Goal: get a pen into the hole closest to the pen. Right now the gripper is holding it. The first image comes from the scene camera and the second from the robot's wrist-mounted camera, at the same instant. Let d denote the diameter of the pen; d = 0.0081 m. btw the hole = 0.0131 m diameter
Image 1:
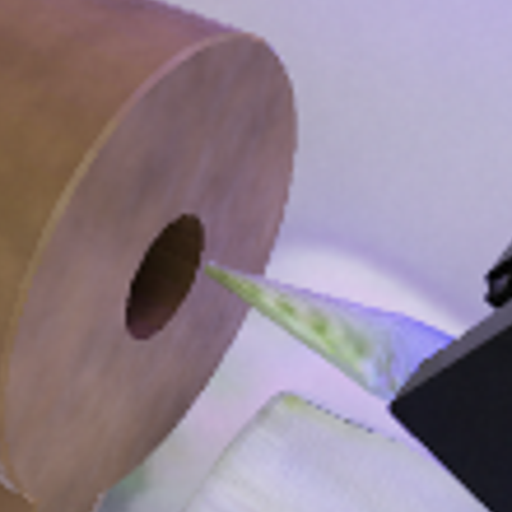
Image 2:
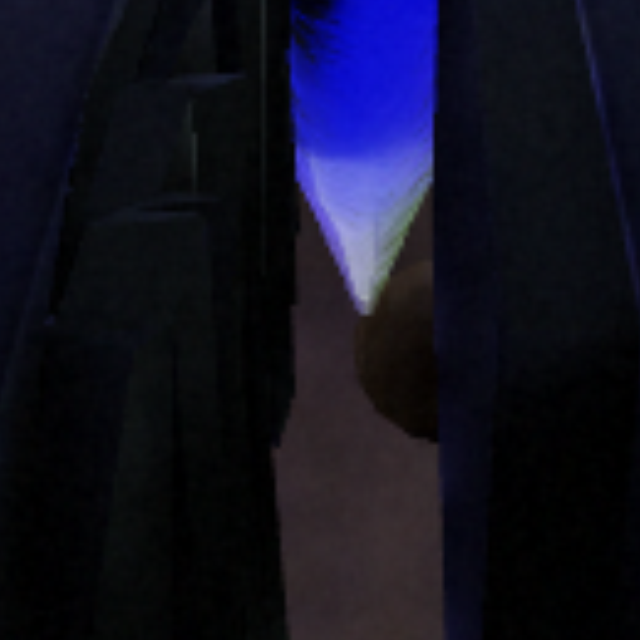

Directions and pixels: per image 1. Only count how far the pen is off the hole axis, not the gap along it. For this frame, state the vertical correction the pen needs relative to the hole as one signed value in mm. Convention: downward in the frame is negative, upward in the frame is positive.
-2.6 mm
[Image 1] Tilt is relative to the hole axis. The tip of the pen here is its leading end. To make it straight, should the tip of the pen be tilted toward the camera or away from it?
The tip should be tilted 2° away from the camera.
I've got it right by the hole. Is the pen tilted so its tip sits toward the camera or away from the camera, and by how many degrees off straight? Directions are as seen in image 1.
Tip toward the camera, 2°
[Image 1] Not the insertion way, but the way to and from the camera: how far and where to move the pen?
5.8 mm closer to the camera
